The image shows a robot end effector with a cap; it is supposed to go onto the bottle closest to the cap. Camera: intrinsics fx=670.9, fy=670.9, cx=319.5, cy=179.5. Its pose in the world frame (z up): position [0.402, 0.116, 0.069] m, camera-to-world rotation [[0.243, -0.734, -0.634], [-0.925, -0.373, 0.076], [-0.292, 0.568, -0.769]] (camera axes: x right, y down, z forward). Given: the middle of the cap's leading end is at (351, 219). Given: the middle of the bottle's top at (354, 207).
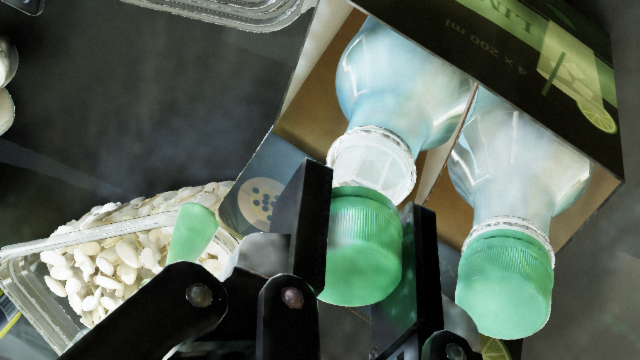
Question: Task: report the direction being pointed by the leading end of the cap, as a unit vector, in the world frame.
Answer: [0.07, 0.26, -0.96]
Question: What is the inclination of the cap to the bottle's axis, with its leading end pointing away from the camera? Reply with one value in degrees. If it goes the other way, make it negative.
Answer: -4
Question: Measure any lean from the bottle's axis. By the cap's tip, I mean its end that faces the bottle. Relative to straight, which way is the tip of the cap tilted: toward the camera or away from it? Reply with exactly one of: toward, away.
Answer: toward
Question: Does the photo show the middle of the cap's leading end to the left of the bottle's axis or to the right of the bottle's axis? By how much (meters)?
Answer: 0.000 m
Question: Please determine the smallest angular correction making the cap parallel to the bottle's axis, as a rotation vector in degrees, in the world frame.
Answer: [-15, 4, 0]
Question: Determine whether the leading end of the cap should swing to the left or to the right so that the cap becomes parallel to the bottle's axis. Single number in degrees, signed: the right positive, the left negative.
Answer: +15
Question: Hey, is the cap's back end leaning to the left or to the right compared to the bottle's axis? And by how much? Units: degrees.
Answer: right, 15 deg
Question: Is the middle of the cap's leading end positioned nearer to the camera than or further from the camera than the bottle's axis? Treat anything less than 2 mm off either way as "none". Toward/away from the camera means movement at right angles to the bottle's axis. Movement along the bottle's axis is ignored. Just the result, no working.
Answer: none
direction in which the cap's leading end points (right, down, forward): [0.06, -0.69, 0.72]
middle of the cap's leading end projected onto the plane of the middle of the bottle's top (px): (356, 206)
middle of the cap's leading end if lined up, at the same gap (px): (349, 220)
